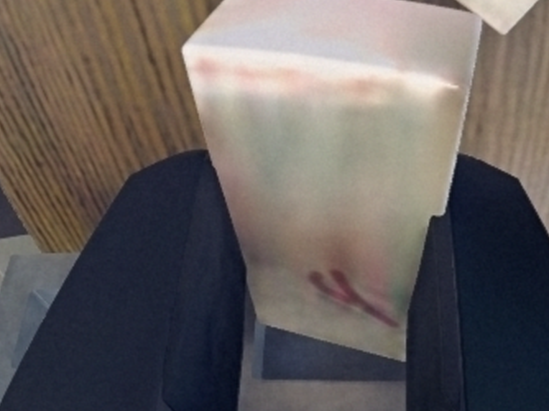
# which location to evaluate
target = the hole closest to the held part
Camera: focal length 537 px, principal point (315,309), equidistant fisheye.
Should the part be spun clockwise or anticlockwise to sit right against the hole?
anticlockwise
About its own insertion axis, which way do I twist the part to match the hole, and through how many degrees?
Counterclockwise, through 16.3 degrees.
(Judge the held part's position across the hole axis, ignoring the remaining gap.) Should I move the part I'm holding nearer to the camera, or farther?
I should move it nearer.
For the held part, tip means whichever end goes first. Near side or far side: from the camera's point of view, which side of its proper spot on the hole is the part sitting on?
Far side
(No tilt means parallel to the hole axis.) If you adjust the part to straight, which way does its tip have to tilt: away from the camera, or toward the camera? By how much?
Away from the camera, 1.7 degrees
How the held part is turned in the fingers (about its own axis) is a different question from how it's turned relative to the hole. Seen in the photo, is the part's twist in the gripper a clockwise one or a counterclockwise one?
It's a clockwise twist.
